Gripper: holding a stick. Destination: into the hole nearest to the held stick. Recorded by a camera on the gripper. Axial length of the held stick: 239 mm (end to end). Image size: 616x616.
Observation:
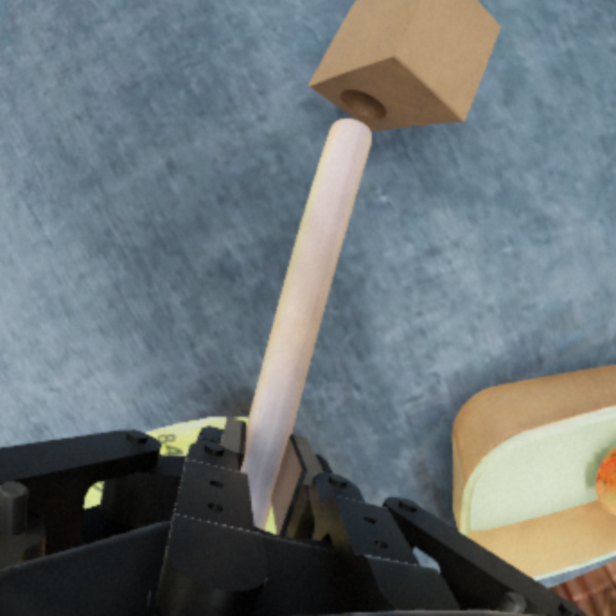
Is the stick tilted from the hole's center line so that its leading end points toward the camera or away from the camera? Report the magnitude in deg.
Away, 6.1°
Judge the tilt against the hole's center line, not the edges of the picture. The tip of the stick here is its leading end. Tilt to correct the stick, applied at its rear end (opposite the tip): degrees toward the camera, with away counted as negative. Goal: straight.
-6.1°
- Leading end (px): [353, 125]
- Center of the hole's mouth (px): [363, 104]
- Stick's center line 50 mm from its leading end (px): [319, 250]
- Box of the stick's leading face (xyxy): [335, 115, 371, 135]
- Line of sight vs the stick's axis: 59.4°
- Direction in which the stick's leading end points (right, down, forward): [0.27, -0.95, -0.14]
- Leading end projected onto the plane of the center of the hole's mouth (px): [362, 108]
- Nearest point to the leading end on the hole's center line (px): [354, 122]
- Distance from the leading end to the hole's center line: 3.4 mm
